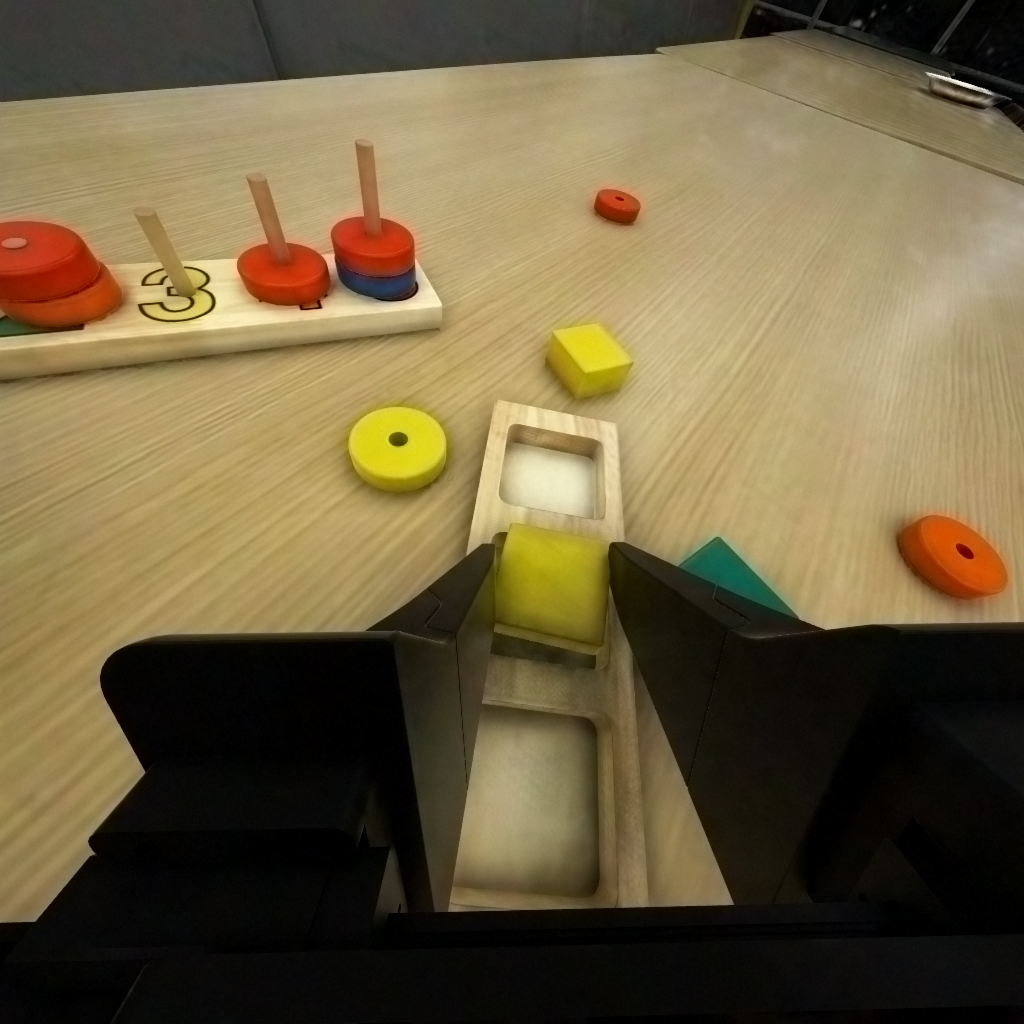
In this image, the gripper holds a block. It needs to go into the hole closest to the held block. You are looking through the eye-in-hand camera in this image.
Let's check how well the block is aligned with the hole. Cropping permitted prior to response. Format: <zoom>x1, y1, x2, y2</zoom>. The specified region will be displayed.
<zoom>400, 480, 660, 740</zoom>
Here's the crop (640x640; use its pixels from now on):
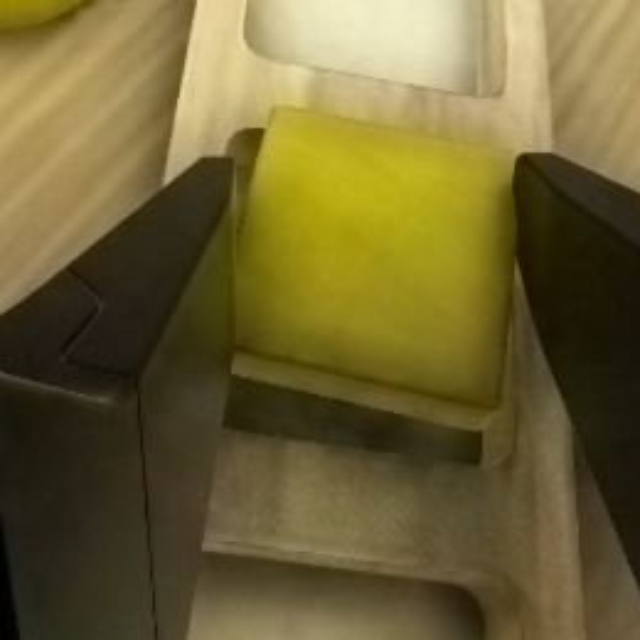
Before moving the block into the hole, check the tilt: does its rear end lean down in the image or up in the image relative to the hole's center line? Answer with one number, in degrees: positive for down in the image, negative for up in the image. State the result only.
-2
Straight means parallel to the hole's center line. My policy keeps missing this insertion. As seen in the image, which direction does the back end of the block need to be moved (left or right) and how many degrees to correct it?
Right, 9 degrees
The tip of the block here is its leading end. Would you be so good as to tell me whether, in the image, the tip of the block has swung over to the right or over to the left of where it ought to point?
It has swung 9° over to the right.
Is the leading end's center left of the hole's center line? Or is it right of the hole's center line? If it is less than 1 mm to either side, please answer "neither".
neither
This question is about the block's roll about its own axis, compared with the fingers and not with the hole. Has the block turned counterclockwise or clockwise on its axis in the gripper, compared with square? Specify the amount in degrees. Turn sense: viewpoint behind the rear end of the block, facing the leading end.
Clockwise, 14°
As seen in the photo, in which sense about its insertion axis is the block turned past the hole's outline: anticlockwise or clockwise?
clockwise
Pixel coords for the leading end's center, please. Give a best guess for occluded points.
(367, 275)
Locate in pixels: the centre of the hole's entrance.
(362, 284)
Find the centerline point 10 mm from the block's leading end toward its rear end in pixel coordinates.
(375, 243)
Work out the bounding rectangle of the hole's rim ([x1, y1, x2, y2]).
[181, 122, 518, 472]
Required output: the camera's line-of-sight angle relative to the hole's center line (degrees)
24°
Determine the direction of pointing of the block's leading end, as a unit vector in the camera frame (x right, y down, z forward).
[-0.01, 0.55, 0.83]
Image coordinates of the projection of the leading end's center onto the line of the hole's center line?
(368, 275)
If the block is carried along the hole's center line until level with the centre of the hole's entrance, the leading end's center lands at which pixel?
(362, 284)
